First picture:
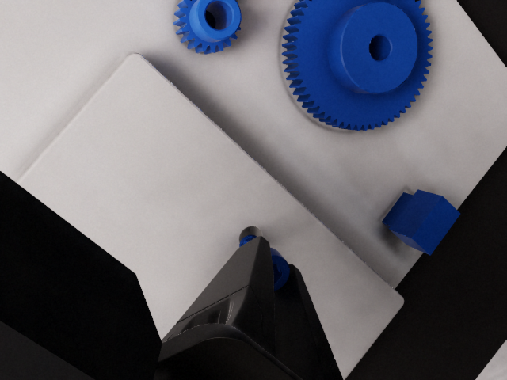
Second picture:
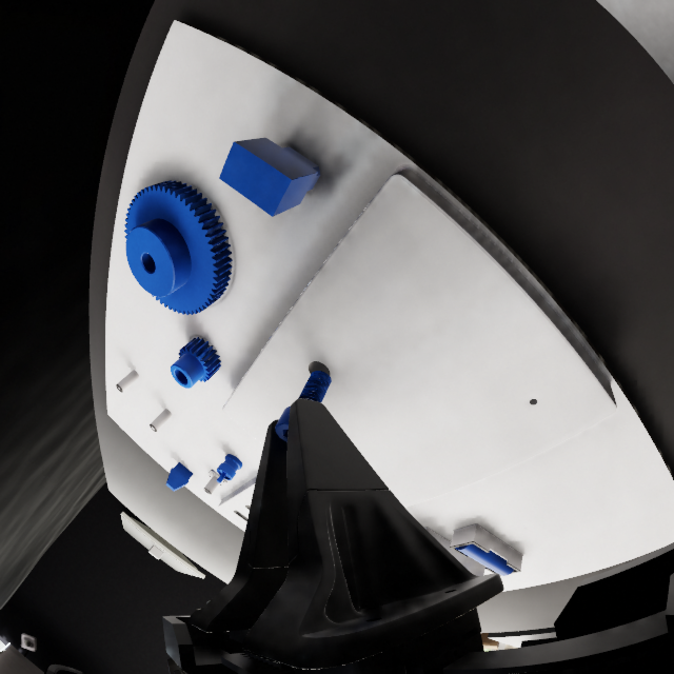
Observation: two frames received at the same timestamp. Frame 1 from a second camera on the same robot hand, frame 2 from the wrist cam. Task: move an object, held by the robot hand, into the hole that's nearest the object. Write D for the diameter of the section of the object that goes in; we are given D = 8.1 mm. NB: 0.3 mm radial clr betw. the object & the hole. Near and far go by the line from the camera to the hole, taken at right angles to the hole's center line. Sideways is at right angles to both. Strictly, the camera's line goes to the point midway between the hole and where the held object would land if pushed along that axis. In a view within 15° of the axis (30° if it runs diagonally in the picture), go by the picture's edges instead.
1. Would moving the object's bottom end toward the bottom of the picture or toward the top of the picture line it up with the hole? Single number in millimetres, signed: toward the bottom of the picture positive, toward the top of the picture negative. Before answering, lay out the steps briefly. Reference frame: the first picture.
Leading end at [249, 244], hole at [251, 238]
Gap along the axis ≈ 2.1 mm
Pushed straight in, it lands at [248, 243]
Its miss has a component of 4.6 px toward the bottom of the picture
Scale that way ≈ 2.59 px/mm
Offset = 4.6 / 2.59 = 1.8 mm
So: -1.8

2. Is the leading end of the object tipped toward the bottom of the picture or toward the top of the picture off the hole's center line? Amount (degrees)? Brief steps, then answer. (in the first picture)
Leading end at [249, 244]
10 mm back along its center line: [256, 254]
If it were straight, that would be at [259, 252]
The difference has a component of 1.9 px toward the bottom of the picture
At about 2.74 px/mm, that's 1.9 / 2.74 = 0.7 mm
Its rear end leans asin(0.7 / 10) = 4° that way, so its leading end points toward the top of the picture
So: Up, 4°
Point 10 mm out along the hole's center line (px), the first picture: [260, 245]
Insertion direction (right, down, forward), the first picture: [-0.33, -0.17, 0.93]
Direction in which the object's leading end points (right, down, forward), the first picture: [-0.25, -0.24, 0.94]
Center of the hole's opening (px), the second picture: [318, 371]
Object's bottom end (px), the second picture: [321, 377]
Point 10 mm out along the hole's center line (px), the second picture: [307, 387]
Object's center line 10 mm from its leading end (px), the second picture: [311, 396]
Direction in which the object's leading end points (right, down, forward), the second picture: [0.31, -0.60, 0.74]
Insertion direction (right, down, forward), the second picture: [0.38, -0.53, 0.76]
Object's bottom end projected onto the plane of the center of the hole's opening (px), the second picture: [323, 374]
